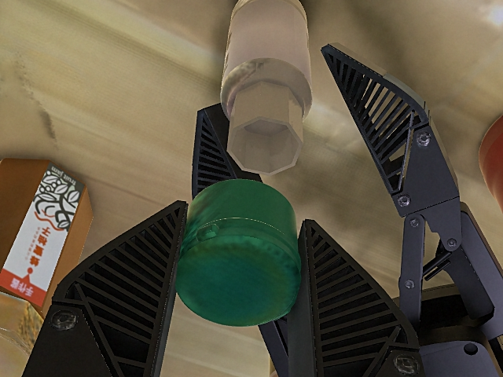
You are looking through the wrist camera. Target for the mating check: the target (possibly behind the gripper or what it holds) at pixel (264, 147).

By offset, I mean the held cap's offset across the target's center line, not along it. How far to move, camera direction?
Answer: 6 mm away from the camera.
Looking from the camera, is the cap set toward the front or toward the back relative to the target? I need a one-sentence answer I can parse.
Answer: It is set toward the front.
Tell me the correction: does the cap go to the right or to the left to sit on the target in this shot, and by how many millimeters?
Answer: To the right, 6 millimeters
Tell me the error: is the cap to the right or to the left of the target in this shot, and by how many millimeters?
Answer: To the left, 6 millimeters
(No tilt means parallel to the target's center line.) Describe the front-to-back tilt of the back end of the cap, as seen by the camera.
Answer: Leaning toward the camera
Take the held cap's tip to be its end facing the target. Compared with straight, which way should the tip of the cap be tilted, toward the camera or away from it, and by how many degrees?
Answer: Toward the camera, 6°
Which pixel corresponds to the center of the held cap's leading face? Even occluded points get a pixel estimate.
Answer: (241, 223)
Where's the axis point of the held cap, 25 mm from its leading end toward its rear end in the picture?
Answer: (237, 283)
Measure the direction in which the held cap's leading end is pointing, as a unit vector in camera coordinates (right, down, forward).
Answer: [0.03, -0.59, 0.81]
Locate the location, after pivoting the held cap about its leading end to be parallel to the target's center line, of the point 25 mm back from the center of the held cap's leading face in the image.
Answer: (236, 290)
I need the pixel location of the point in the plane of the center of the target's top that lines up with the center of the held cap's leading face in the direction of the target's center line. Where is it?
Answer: (247, 133)
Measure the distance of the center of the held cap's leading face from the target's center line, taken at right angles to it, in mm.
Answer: 9 mm
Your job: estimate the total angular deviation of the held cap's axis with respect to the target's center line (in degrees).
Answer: 7°
